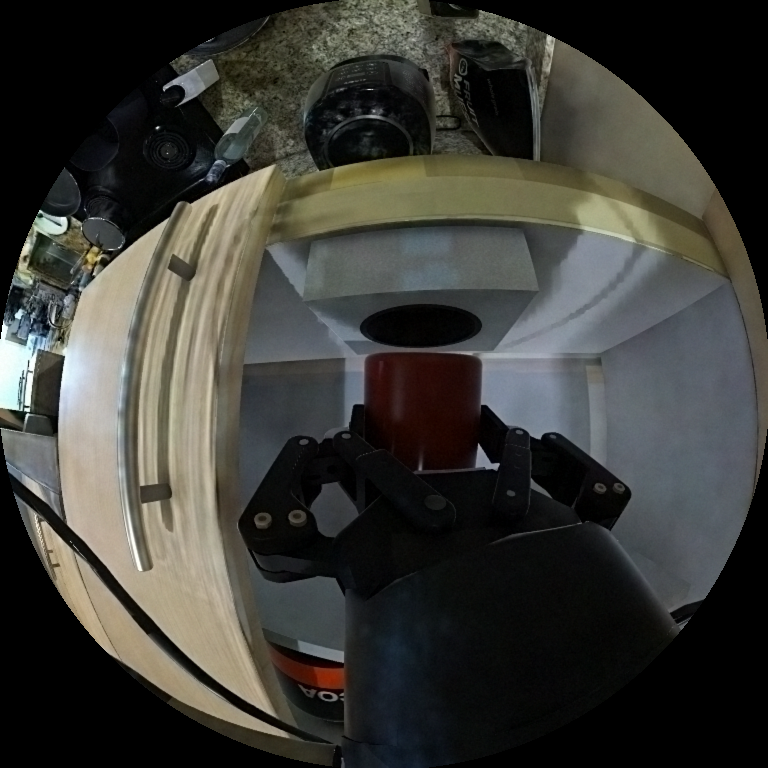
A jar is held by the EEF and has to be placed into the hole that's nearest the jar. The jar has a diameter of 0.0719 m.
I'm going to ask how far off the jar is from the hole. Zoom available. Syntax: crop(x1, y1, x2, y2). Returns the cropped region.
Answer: crop(270, 260, 580, 570)
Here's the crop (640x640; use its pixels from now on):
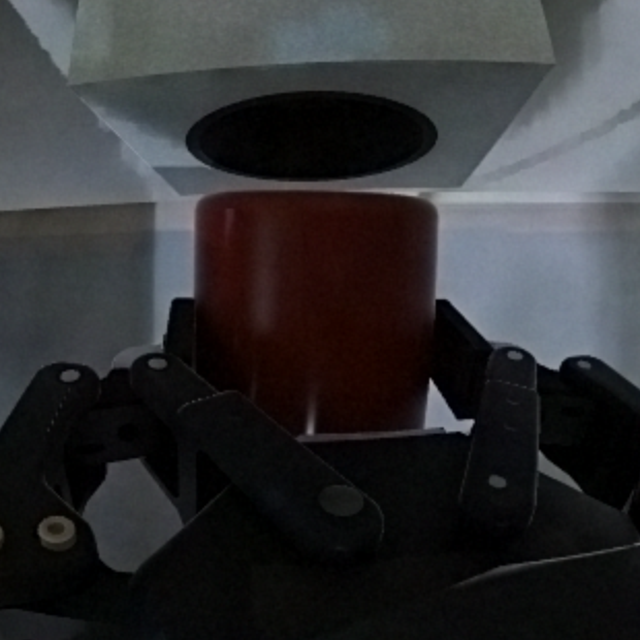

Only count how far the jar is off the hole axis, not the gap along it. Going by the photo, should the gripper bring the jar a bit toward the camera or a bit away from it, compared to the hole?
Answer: A bit away from the camera, 11.4 mm.

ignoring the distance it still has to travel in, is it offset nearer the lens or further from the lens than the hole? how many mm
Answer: nearer the lens, 11.4 mm

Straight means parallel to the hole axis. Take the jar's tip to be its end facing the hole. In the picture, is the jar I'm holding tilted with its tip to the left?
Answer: No

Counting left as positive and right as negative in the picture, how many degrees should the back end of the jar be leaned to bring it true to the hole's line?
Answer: -3°

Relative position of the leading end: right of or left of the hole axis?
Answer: Right

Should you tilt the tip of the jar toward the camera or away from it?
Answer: away

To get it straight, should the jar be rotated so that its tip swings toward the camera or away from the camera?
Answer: Away from the camera
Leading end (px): (317, 196)
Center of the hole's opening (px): (311, 145)
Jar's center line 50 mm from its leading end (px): (311, 362)
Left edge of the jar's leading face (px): (202, 194)
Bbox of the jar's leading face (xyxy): [200, 188, 433, 201]
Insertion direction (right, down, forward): [0.00, -0.99, 0.16]
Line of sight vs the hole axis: 70 degrees
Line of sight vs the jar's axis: 87 degrees
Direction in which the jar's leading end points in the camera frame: [0.02, -1.00, -0.06]
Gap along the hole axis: 20.1 mm
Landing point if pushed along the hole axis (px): (314, 132)
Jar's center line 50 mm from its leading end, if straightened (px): (319, 367)
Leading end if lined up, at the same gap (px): (313, 205)
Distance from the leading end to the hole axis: 11.4 mm
